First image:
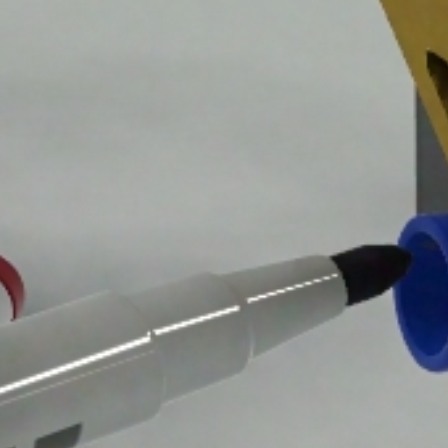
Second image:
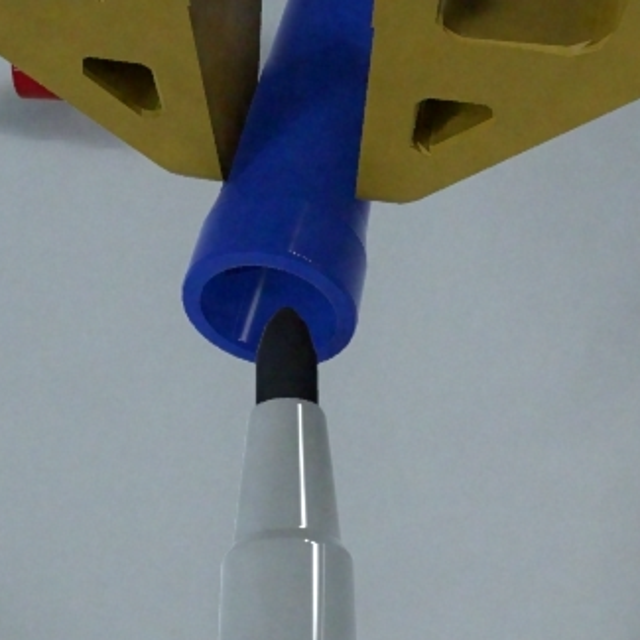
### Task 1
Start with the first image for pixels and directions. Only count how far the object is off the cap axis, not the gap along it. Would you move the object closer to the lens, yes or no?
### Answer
No
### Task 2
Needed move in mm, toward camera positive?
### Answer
-3 mm
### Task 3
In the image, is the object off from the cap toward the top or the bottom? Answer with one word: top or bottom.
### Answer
top
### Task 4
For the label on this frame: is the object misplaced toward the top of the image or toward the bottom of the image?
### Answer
Top
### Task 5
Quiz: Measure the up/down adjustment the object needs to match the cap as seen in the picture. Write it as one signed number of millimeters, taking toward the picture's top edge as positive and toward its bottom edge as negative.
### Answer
-3 mm
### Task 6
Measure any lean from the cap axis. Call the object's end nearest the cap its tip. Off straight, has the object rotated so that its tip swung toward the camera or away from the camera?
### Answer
Away from the camera
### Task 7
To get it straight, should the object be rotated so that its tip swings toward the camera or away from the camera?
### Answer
Toward the camera
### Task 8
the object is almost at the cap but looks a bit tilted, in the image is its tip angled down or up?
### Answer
its tip is angled up.
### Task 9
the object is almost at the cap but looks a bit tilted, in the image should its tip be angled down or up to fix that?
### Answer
its tip should be angled down.
